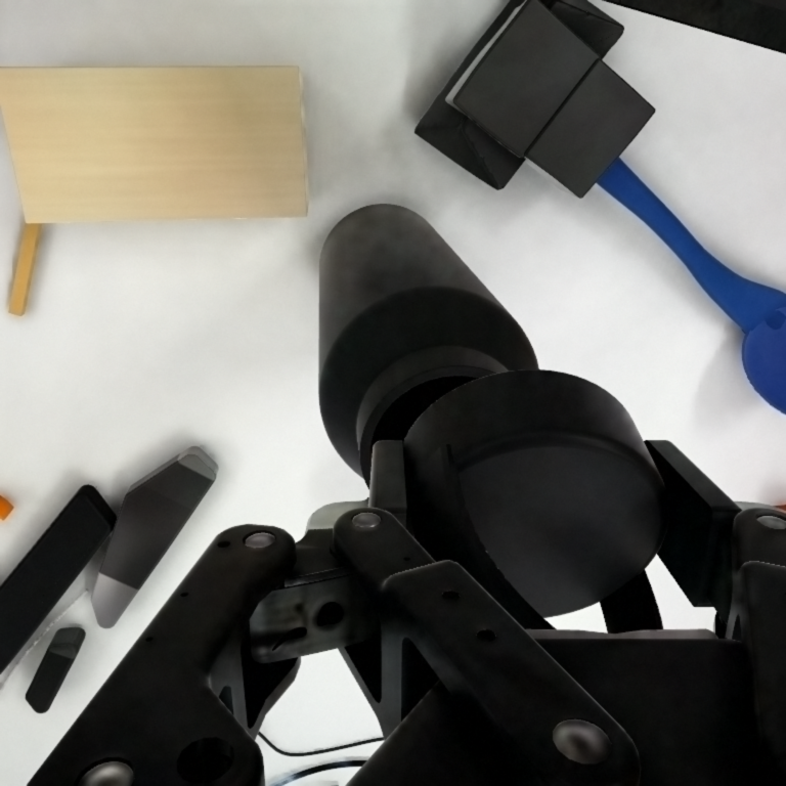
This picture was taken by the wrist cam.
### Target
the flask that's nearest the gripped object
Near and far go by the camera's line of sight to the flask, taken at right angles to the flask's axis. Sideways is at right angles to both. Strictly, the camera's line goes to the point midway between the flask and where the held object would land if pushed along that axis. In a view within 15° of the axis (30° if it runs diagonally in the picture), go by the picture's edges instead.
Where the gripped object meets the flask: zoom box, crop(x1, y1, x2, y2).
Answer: crop(310, 280, 780, 750)
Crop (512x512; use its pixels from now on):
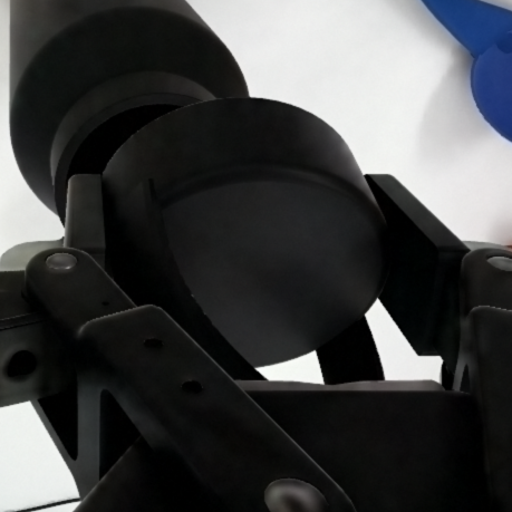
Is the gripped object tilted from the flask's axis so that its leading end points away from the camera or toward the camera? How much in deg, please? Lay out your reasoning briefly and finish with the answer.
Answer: If it were straight, the gripped object would be seen about 33° from end-on
It's seen about 43° from end-on
Its rear end leans 43 - 33 = 10° away from the camera, so its leading end points toward the camera
=> Toward, 10°
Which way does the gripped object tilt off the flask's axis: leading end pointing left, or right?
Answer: Right
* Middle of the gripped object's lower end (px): (225, 204)
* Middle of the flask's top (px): (154, 187)
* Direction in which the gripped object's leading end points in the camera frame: [-0.01, -0.58, 0.81]
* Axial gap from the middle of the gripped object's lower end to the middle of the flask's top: 22.0 mm
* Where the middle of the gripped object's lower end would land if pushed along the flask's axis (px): (202, 162)
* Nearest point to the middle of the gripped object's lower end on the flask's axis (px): (171, 232)
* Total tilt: 13°
